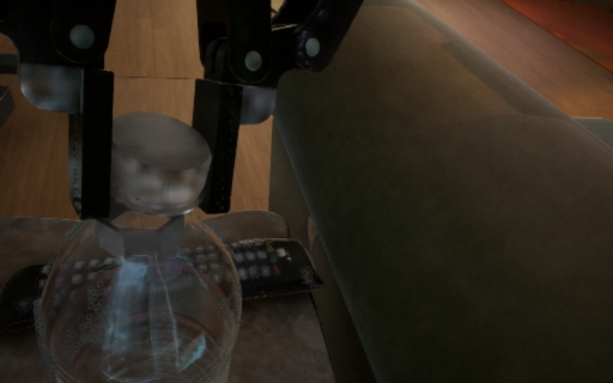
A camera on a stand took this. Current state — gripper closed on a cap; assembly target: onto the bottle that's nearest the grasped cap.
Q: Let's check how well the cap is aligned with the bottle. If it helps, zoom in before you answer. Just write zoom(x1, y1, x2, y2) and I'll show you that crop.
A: zoom(50, 60, 270, 280)
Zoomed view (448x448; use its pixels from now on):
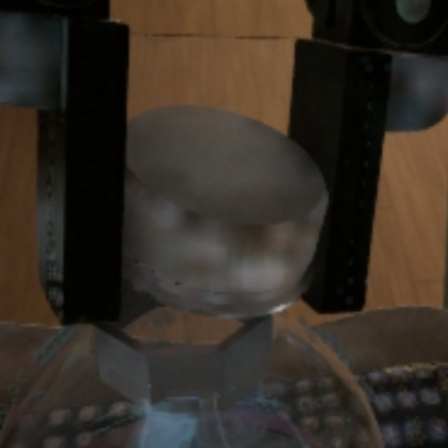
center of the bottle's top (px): x=183, y=295
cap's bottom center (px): x=208, y=245
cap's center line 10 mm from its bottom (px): x=225, y=188
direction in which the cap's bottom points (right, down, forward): [-0.40, 0.75, 0.53]
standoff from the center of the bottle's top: 5.8 mm
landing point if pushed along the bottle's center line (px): x=209, y=276
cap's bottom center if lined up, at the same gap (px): x=181, y=263
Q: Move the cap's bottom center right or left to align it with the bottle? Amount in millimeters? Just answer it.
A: left, 3.6 mm
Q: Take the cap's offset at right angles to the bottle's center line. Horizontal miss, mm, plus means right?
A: 3.6 mm
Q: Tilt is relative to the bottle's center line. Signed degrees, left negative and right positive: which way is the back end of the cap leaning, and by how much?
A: +14.5°
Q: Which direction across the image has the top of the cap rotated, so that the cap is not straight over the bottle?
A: Right
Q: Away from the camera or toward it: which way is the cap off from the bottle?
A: away
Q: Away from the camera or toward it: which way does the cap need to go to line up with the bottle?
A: toward
